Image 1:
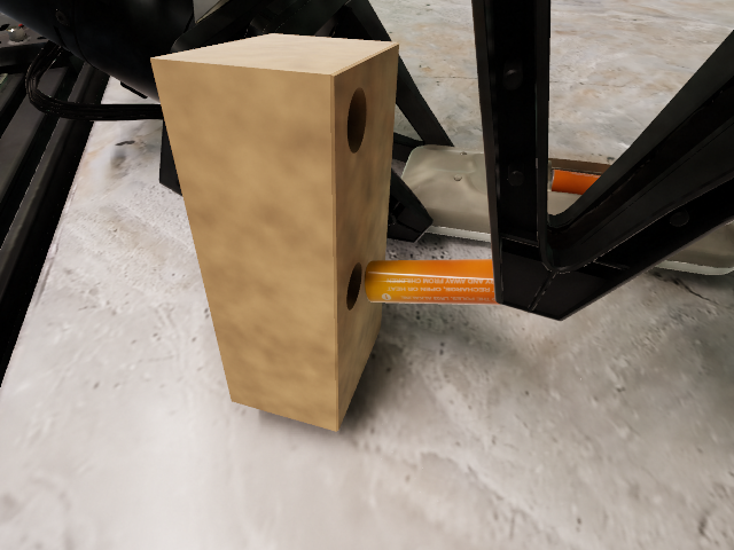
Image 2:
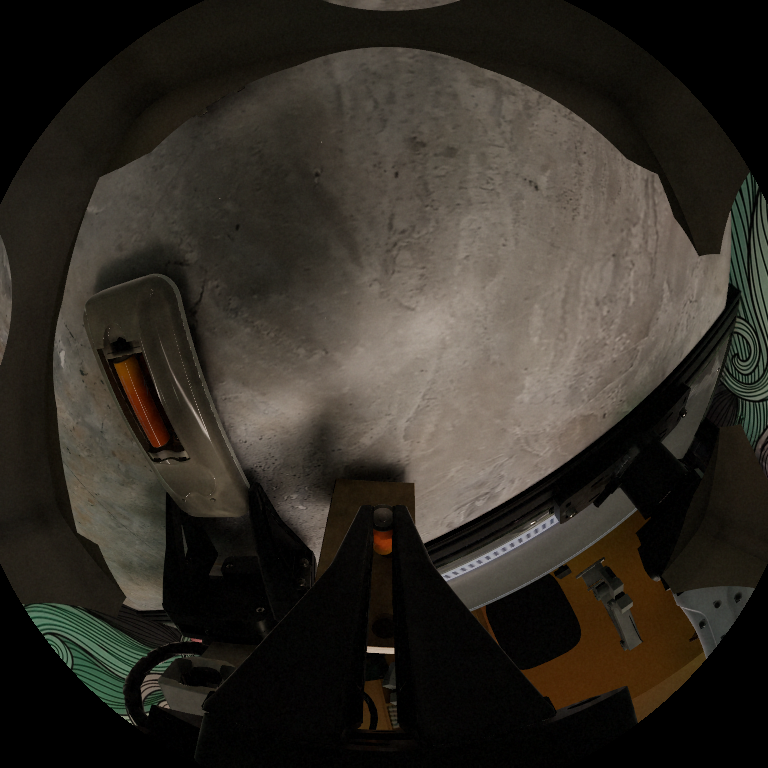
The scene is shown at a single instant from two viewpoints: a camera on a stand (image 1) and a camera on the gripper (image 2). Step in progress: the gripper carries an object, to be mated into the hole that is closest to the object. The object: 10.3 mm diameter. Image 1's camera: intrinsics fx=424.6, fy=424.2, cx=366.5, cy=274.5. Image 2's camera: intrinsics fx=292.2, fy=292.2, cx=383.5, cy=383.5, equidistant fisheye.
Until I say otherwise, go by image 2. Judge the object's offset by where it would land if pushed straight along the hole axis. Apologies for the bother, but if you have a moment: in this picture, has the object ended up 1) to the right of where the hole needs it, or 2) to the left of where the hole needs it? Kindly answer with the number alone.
2
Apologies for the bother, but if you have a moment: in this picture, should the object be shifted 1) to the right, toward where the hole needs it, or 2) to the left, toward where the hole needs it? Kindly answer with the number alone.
1
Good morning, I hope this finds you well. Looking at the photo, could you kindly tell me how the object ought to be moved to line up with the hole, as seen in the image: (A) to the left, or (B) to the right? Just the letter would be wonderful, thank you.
B
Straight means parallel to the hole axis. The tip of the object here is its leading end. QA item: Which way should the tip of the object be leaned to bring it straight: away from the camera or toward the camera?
The tip should be leaned 13° toward the camera.
